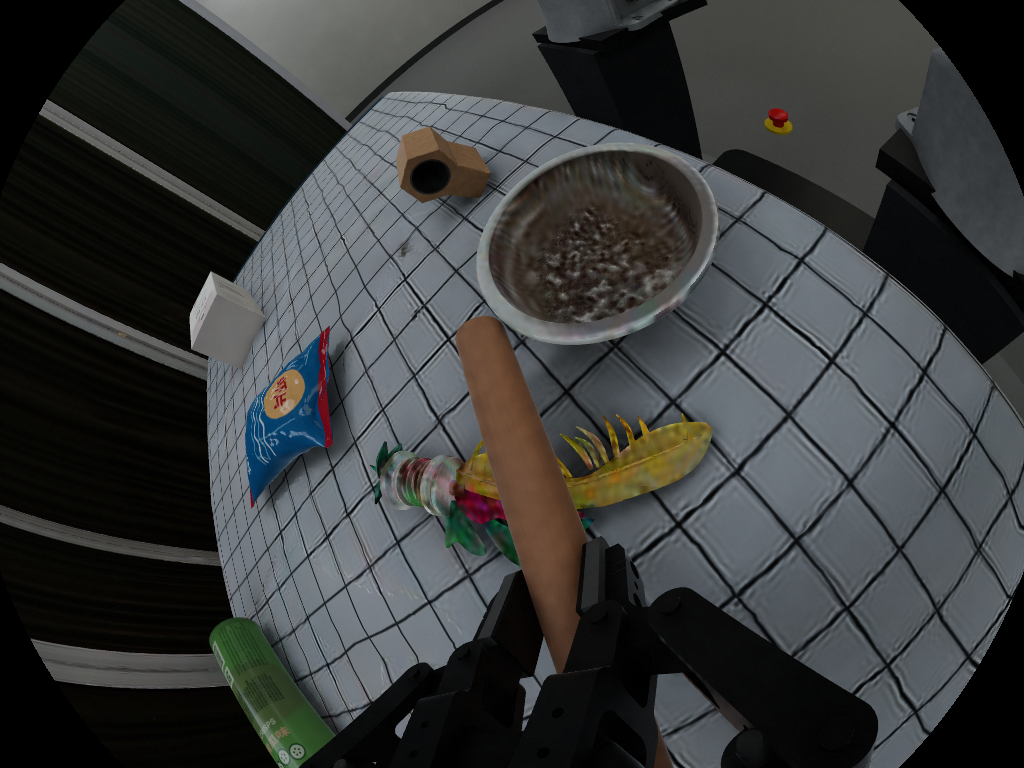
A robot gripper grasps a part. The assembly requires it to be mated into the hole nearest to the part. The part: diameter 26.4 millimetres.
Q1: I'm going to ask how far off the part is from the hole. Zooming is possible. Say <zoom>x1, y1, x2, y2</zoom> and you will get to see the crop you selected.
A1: <zoom>260, 40, 740, 520</zoom>
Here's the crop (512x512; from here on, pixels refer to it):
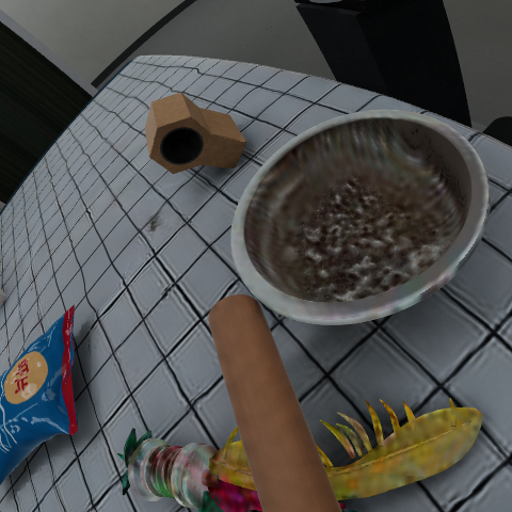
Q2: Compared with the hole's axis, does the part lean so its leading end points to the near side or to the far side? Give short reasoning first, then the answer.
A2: Leading end at (234, 314)
50 mm back along its center line: (262, 397)
If it were straight, that would be at (264, 404)
The difference has a component of 5.8 px to the near side
At about 0.98 px/mm, that's 5.8 / 0.98 = 5.9 mm
Its back end leans asin(5.9 / 50) = 7° that way, so its leading end points to the far side
=> Far side
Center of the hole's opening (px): (181, 146)
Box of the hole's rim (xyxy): [162, 129, 201, 163]
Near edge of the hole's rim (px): (176, 130)
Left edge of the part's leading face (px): (208, 322)
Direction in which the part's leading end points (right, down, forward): [-0.28, -0.77, 0.58]
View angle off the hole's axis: 28°
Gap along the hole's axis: 177.9 mm
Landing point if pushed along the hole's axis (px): (181, 146)
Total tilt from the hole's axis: 7°
